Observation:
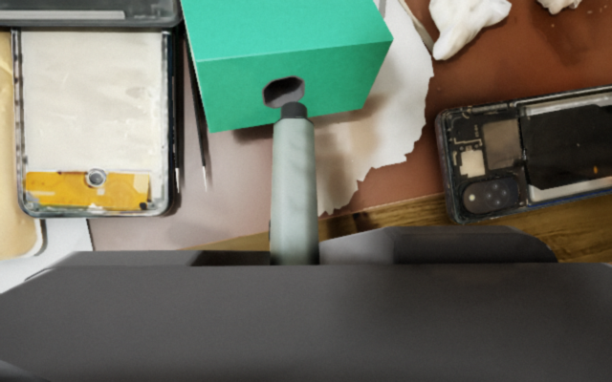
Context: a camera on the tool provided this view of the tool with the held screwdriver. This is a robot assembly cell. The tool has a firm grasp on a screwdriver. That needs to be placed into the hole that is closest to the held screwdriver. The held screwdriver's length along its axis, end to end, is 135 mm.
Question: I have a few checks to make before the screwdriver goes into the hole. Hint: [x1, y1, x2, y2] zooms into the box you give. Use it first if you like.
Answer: [200, 20, 430, 250]
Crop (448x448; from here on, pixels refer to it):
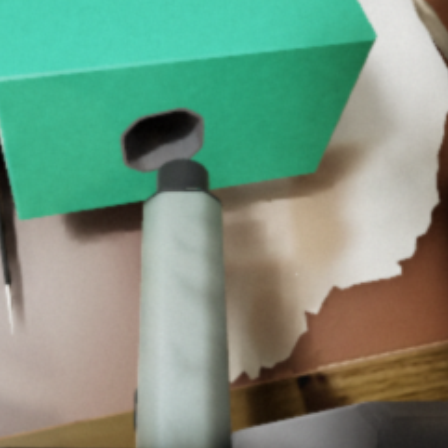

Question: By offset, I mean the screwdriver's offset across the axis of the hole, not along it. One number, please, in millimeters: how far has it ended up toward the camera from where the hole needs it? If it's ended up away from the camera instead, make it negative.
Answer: +2.2 mm

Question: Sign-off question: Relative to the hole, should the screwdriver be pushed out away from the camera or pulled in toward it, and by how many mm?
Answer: Out away from the camera, 2.2 mm

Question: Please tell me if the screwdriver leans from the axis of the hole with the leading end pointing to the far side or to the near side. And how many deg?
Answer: far side, 9 deg

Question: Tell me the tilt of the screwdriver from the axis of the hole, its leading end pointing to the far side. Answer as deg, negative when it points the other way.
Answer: +9

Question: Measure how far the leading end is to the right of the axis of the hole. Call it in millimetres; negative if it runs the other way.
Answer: +1.8

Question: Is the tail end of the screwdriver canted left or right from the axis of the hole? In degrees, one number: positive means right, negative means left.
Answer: -14

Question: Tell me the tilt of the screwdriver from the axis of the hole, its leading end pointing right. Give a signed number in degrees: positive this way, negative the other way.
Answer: +14
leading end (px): (182, 174)
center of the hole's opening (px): (163, 141)
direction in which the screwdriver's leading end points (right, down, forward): [-0.02, -0.87, 0.49]
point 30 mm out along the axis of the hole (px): (200, 249)
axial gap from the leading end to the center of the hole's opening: 11.8 mm
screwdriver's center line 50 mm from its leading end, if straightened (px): (254, 377)
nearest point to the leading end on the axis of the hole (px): (177, 182)
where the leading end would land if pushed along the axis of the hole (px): (168, 133)
